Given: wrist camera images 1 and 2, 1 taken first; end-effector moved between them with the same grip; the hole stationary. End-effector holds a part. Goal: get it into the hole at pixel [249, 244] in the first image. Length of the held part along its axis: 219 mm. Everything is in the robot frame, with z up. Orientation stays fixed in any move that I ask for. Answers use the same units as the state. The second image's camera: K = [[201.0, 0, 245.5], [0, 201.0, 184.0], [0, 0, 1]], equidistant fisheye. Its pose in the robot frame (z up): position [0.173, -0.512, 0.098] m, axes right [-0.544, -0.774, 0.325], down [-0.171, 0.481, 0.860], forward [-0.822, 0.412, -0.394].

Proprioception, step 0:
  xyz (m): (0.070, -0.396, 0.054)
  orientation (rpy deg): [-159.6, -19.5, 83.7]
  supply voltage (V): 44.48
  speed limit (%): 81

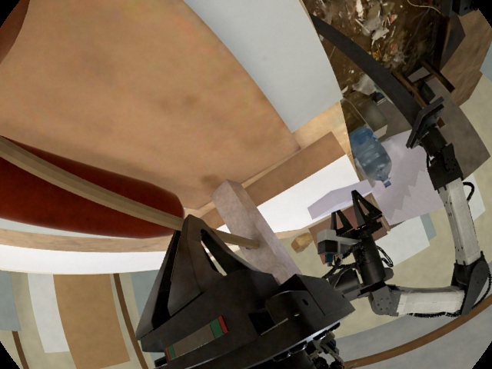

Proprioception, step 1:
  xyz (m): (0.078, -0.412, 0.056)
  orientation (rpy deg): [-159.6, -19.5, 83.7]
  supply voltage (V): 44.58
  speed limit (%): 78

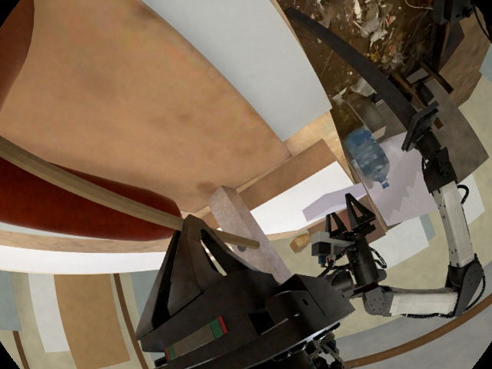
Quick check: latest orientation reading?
[-159.6, -19.5, 83.7]

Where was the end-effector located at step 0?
(0.070, -0.396, 0.054)
